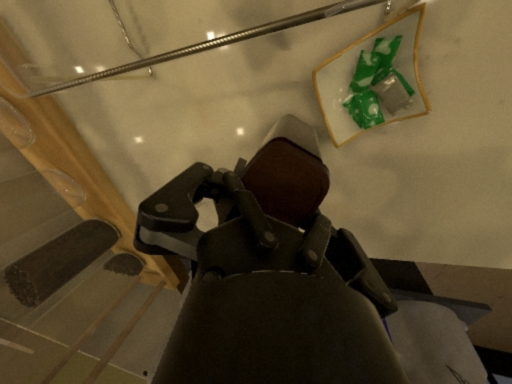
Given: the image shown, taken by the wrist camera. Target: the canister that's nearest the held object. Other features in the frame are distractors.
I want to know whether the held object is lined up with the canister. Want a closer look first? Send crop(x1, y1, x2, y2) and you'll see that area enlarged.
crop(200, 130, 360, 290)
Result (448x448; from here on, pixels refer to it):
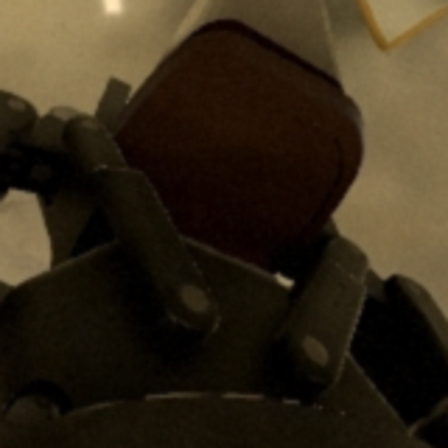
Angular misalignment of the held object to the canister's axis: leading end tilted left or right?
Left
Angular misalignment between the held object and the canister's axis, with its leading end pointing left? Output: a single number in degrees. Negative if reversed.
6.3
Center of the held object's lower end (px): [202, 189]
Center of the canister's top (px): [209, 157]
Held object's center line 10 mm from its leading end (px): [201, 209]
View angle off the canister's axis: 33.6 degrees
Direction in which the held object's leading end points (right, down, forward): [0.12, -0.59, 0.80]
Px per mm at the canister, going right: 2.8
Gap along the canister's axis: 18 mm
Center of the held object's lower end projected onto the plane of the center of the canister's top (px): [210, 159]
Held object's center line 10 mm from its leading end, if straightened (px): [197, 208]
